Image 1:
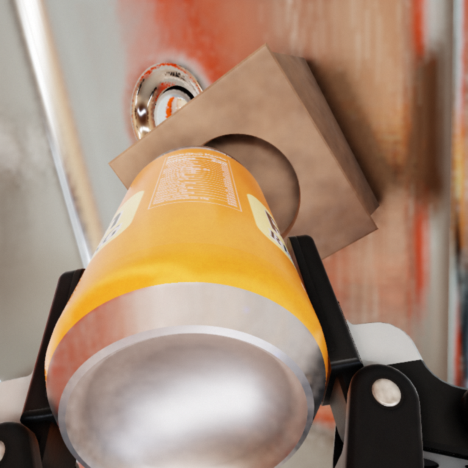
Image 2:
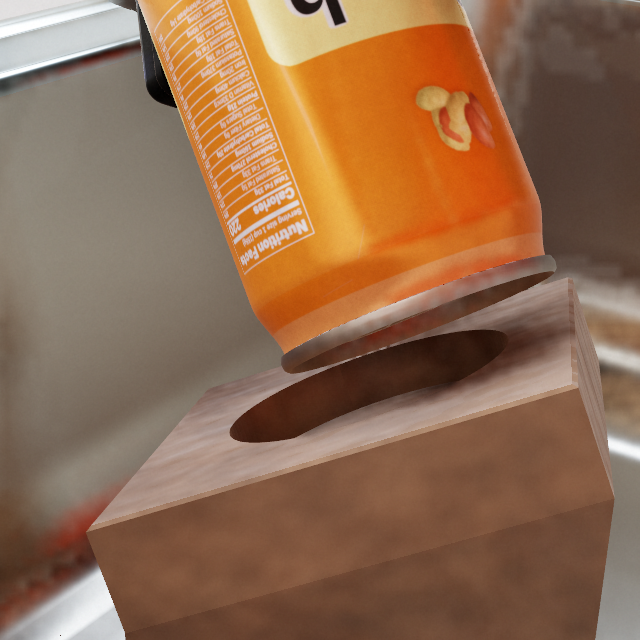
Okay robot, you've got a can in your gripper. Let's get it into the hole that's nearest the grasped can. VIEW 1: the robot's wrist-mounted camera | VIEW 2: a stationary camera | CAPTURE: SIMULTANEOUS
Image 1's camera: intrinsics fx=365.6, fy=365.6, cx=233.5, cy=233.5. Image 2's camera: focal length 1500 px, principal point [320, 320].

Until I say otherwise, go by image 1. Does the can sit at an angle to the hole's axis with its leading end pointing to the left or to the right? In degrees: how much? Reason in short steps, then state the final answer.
Leading end at [196, 206]
50 mm back along its center line: [195, 268]
If it were straight, that would be at [160, 244]
The difference has a component of 31.6 px to the right
At about 3.23 px/mm, that's 31.6 / 3.23 = 9.8 mm
Its tail end leans asin(9.8 / 50) = 11° that way, so its leading end points to the left
Answer: left, 11 deg
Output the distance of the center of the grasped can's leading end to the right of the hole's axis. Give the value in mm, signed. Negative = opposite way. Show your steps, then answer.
Leading end at [196, 206], hole at [236, 198]
Gap along the axis ≈ 9.4 mm
Pushed straight in, it lands at [201, 202]
Its miss has a component of 35.7 px to the left
Scale that way ≈ 2.2 px/mm
Offset = 35.7 / 2.2 = 16.2 mm
Answer: -16.2
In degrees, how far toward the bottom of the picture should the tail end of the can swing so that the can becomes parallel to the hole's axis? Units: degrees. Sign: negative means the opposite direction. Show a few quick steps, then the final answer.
Leading end at [196, 206]
50 mm back along its center line: [195, 268]
If it were straight, that would be at [160, 244]
The difference has a component of 24.6 px toward the bottom of the picture
At about 3.11 px/mm, that's 24.6 / 3.11 = 7.9 mm
Its tail end leans asin(7.9 / 50) = 9° that way, so its leading end points toward the top of the picture
Answer: -9
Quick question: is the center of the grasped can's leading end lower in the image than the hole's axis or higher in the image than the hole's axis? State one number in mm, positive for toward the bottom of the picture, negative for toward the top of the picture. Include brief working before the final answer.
Leading end at [196, 206], hole at [236, 198]
Gap along the axis ≈ 9.4 mm
Pushed straight in, it lands at [201, 202]
Its miss has a component of 4.6 px toward the bottom of the picture
Scale that way ≈ 2.19 px/mm
Offset = 4.6 / 2.19 = 2.1 mm
Answer: 2.1
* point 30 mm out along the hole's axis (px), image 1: [227, 215]
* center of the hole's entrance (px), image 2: [367, 383]
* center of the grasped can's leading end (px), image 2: [421, 323]
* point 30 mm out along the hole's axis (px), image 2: [315, 235]
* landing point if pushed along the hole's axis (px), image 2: [437, 371]
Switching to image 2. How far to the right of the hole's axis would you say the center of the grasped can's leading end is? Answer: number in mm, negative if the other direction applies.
13.1
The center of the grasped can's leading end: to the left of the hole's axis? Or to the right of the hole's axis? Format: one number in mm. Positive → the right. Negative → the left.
13.1
